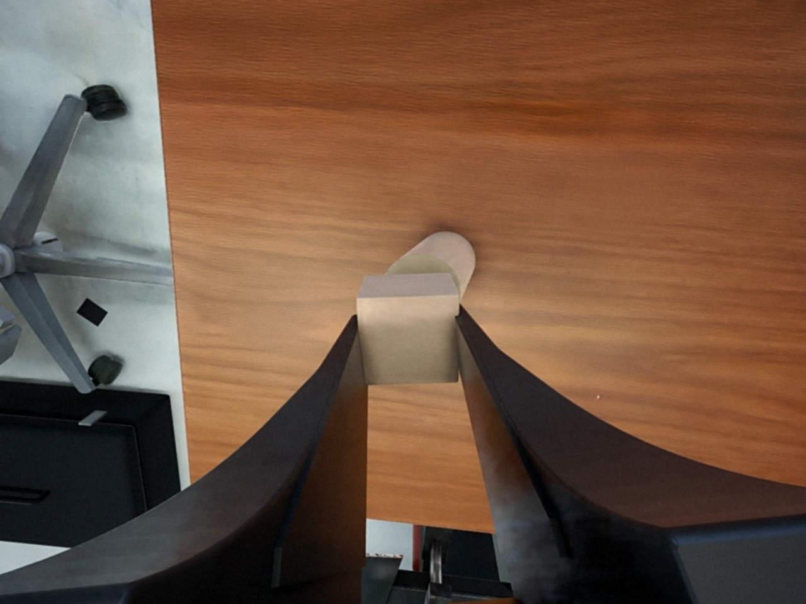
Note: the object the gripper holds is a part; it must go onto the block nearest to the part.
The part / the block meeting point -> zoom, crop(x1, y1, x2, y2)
crop(310, 200, 520, 410)
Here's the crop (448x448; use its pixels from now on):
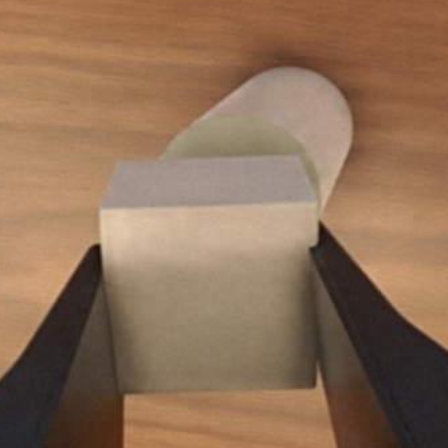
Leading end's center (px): (209, 238)
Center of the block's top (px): (235, 198)
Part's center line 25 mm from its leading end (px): (211, 295)
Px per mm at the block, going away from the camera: 5.2
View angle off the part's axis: 19°
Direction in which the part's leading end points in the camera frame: [0.00, -0.30, 0.95]
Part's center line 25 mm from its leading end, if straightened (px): (199, 294)
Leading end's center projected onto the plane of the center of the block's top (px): (214, 212)
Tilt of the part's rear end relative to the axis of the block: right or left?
Right
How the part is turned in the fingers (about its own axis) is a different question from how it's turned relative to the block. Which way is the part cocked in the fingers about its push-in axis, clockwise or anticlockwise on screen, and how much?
clockwise, 5°
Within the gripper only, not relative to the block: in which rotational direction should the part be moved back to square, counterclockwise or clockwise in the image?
Counterclockwise
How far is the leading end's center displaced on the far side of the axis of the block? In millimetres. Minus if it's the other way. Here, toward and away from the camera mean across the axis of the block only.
3
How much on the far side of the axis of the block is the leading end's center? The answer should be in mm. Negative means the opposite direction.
3
